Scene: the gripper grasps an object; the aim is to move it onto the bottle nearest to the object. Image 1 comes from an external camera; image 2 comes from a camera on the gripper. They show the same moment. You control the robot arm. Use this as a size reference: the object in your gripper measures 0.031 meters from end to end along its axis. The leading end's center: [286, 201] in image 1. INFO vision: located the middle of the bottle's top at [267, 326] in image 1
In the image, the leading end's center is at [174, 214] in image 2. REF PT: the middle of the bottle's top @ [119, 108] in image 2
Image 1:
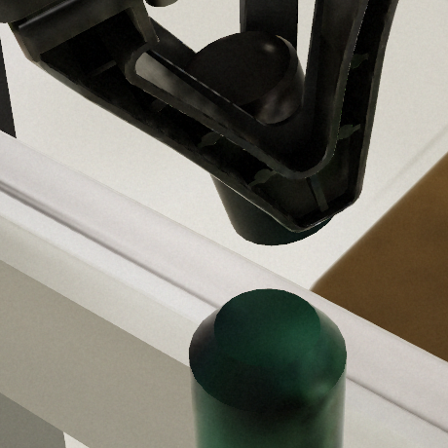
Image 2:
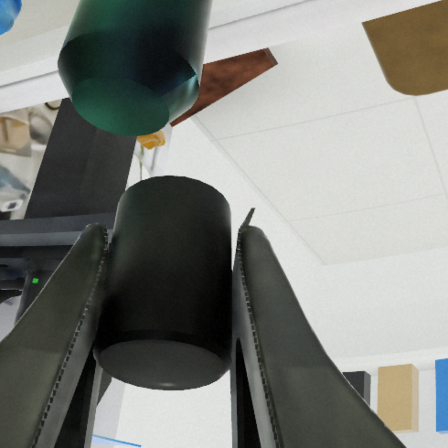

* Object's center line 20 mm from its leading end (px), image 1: [254, 120]
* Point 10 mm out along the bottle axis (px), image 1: [266, 287]
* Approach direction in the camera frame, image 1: [0.03, 0.71, 0.70]
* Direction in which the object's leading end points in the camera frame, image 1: [0.29, 0.66, 0.69]
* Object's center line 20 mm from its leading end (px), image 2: [166, 305]
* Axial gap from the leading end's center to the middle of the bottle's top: 16 mm
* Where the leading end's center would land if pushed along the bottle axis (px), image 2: [185, 143]
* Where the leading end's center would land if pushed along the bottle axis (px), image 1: [286, 265]
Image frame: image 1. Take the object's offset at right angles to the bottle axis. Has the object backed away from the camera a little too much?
Yes
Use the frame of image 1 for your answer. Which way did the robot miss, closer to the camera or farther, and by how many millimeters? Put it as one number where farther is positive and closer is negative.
+15 mm
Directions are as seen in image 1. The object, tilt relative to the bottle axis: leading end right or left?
Right
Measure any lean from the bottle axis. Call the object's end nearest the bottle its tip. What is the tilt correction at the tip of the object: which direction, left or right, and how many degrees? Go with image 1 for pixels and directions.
Left, 16°
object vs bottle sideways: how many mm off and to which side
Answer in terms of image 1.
3 mm, right
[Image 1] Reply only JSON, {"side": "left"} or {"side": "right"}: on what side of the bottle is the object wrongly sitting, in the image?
{"side": "right"}
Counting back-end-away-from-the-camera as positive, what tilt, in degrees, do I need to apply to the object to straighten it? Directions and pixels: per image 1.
2 degrees
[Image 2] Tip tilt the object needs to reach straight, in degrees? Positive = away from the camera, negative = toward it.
-15°
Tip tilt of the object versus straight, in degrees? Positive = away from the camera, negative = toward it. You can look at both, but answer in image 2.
+15°
